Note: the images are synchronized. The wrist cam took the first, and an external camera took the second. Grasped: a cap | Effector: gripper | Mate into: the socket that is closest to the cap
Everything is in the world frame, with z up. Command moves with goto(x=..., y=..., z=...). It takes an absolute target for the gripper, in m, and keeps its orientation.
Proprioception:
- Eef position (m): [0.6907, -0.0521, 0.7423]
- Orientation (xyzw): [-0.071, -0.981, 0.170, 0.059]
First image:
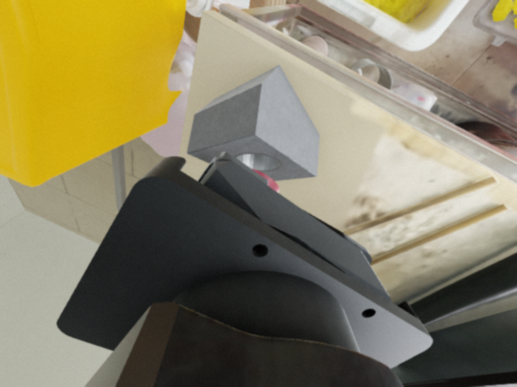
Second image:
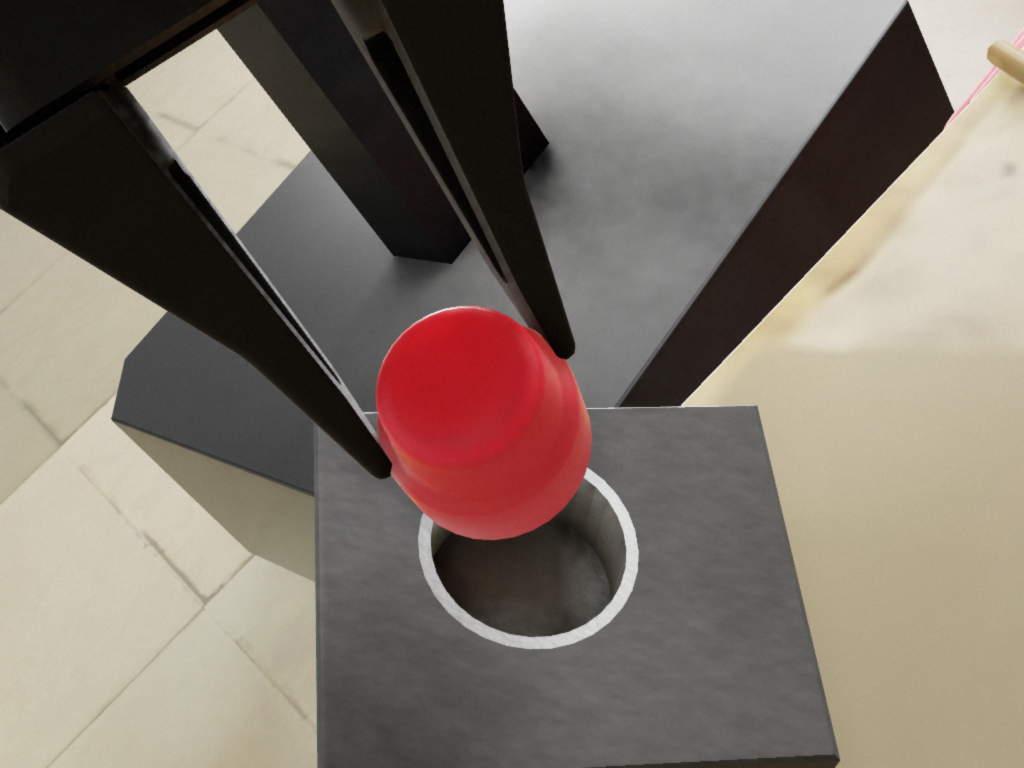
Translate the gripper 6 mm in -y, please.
goto(x=0.6907, y=-0.0581, z=0.7423)
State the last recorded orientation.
[-0.071, -0.981, 0.170, 0.059]
